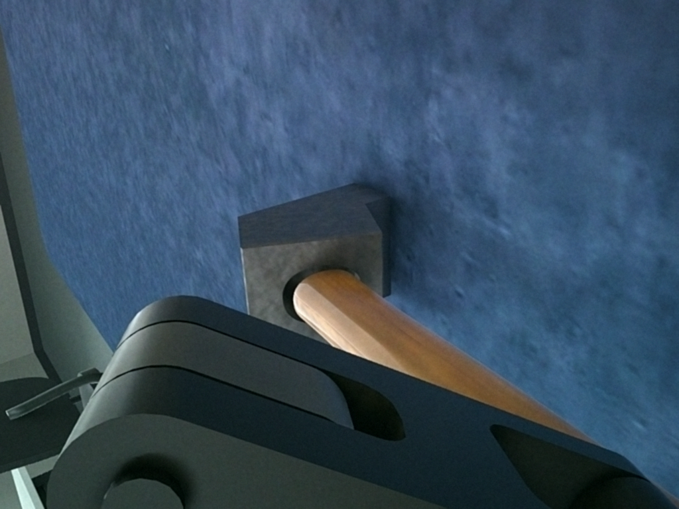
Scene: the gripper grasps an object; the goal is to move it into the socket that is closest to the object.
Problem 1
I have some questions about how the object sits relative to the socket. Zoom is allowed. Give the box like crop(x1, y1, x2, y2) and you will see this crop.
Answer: crop(250, 180, 520, 450)
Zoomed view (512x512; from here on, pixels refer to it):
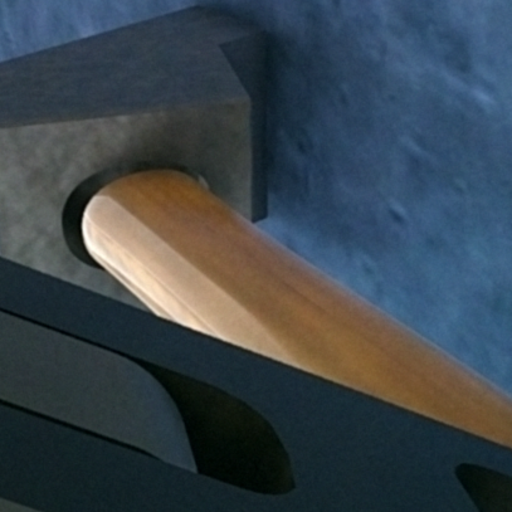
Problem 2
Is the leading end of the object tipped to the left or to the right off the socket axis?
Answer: left
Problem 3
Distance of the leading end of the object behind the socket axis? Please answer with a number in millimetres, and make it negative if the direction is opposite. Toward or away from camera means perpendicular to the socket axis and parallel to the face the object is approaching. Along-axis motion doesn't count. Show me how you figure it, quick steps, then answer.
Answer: Leading end at (143, 217), socket at (138, 217)
Gap along the axis ≈ 5.3 mm
Pushed straight in, it lands at (139, 205)
Its miss has a component of 10.6 px toward the viewer
Scale that way ≈ 4.22 px/mm
Offset = 10.6 / 4.22 = 2.5 mm
Answer: -2.5
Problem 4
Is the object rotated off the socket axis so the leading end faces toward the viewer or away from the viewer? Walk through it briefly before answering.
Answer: Leading end at (143, 217)
50 mm back along its center line: (239, 297)
If it were straight, that would be at (187, 351)
The difference has a component of 29.8 px toward the viewer
At about 4.94 px/mm, that's 29.8 / 4.94 = 6.0 mm
Its tail end leans asin(6.0 / 50) = 7° that way, so its leading end points away from the viewer
Answer: away
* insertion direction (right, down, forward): [-0.17, -0.40, 0.90]
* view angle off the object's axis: 25 deg
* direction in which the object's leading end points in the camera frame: [-0.34, -0.22, 0.91]
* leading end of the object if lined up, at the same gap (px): (142, 228)
